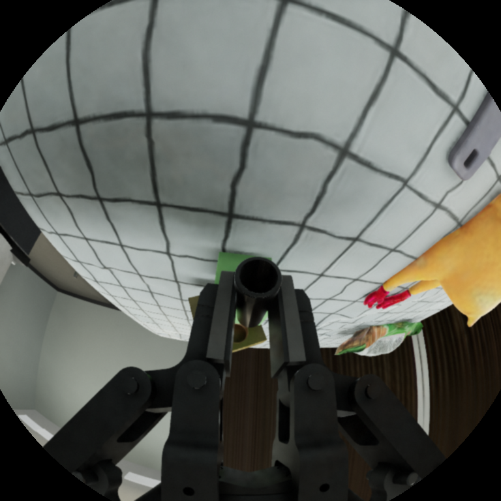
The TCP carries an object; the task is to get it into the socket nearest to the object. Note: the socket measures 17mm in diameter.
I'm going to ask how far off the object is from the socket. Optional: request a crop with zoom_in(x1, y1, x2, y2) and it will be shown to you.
zoom_in(190, 260, 300, 370)
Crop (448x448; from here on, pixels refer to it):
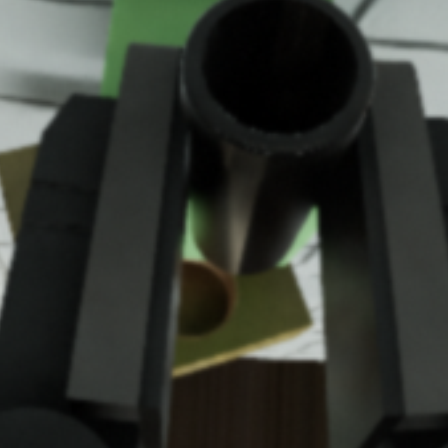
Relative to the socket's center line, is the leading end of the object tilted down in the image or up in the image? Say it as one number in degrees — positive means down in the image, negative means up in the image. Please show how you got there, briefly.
Leading end at [243, 226]
30 mm back along its center line: [264, 131]
If it were straight, that would be at [285, 142]
The difference has a component of 10.7 px up in the image
At about 9.64 px/mm, that's 10.7 / 9.64 = 1.1 mm
Its back end leans asin(1.1 / 30) = 2° that way, so its leading end points down in the image
Final answer: 2
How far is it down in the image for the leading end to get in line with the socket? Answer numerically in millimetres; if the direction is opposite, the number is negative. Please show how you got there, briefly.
Leading end at [243, 226], socket at [189, 292]
Gap along the axis ≈ 49.9 mm
Pushed straight in, it lands at [207, 295]
Its miss has a component of 2.9 px down in the image
Scale that way ≈ 5.15 px/mm
Offset = 2.9 / 5.15 = 0.6 mm
Final answer: -0.6
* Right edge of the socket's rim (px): [235, 294]
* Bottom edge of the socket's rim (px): [188, 336]
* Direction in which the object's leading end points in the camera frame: [-0.07, 0.60, 0.80]
